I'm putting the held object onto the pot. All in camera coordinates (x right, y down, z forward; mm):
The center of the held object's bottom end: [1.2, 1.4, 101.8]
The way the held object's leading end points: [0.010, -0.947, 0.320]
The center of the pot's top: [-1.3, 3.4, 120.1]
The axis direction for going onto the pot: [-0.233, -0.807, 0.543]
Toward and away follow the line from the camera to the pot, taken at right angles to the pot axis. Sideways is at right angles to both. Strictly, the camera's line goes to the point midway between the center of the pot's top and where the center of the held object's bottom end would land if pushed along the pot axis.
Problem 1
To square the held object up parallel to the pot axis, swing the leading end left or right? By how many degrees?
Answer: 15.8° left
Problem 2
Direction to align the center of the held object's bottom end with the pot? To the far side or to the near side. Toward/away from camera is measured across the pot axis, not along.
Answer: Far side
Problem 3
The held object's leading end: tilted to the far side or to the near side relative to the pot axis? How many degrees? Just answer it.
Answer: 13.6° to the near side
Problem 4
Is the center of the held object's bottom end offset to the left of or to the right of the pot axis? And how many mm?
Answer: 3 mm right
